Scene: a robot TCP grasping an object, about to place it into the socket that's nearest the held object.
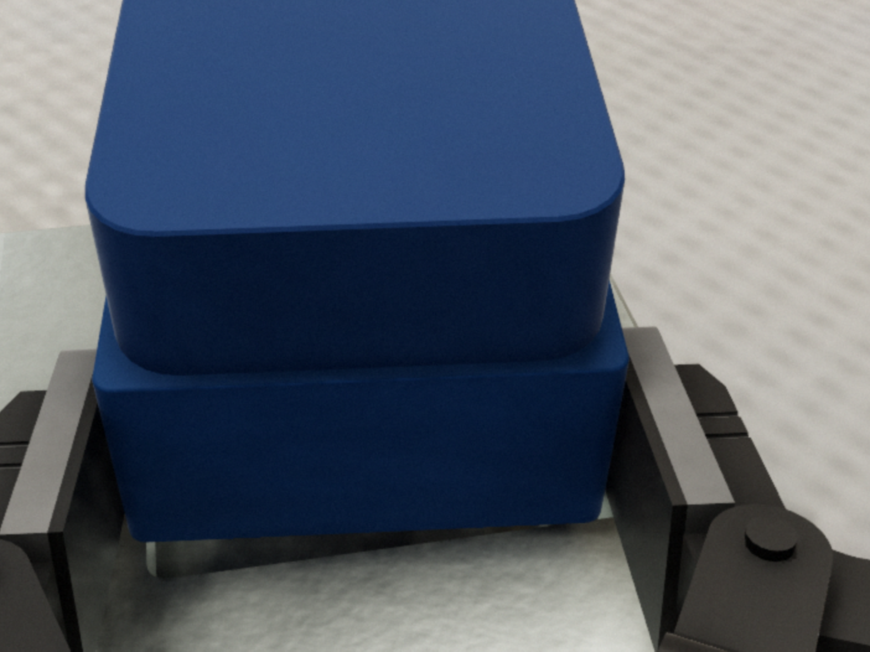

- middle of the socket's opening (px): (361, 373)
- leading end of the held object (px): (359, 350)
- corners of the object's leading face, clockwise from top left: (167, 216), (538, 203), (604, 522), (126, 543)
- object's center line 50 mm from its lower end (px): (351, 88)
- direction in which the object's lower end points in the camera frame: [0.01, 0.76, 0.66]
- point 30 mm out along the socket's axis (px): (361, 220)
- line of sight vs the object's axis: 41 degrees
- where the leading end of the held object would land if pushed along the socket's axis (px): (359, 385)
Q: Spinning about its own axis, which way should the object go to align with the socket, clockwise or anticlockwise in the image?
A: It should go anticlockwise.
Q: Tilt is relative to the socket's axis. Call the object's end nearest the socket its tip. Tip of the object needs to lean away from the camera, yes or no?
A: No
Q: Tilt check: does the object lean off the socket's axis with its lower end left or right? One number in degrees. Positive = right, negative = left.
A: 1
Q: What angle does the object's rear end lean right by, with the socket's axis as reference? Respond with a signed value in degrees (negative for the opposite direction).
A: -1
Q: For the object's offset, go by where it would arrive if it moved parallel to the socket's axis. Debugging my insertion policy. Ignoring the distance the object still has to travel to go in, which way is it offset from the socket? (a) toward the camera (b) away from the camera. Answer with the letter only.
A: a
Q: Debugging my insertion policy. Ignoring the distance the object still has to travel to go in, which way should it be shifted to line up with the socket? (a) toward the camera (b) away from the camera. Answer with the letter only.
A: b
